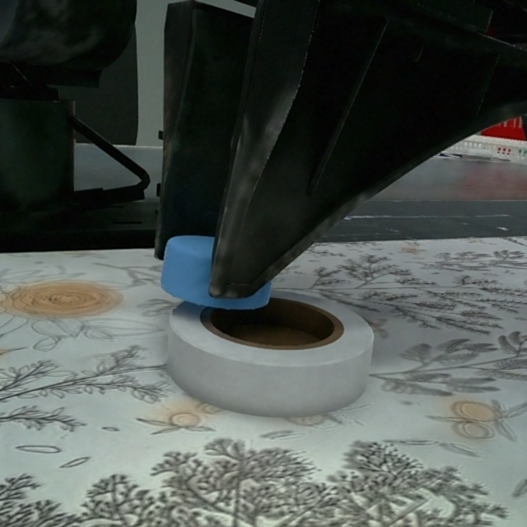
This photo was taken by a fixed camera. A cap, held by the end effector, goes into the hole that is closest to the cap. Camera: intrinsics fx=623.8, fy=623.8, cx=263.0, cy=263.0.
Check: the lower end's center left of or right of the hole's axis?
Left
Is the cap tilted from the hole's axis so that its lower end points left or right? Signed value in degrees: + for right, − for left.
-5
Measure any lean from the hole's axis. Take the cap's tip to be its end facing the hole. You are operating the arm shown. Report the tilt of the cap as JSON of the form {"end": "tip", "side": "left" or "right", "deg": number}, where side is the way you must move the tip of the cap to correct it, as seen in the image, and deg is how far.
{"end": "tip", "side": "right", "deg": 5}
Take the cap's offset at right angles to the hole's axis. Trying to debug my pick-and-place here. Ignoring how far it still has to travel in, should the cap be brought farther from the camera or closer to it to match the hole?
Closer
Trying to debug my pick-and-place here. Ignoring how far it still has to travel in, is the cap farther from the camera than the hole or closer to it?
Farther
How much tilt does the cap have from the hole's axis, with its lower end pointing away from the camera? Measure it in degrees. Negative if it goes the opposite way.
-4
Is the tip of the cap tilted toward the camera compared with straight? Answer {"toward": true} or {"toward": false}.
{"toward": true}
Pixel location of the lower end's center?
(214, 292)
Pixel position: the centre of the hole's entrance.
(272, 320)
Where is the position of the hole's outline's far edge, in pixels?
(270, 300)
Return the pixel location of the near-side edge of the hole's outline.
(273, 345)
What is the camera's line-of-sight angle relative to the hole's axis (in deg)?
69
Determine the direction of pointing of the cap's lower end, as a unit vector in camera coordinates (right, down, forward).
[-0.17, 0.96, 0.20]
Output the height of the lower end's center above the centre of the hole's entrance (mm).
4.1
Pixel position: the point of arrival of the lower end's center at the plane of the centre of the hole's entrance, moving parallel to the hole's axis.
(213, 305)
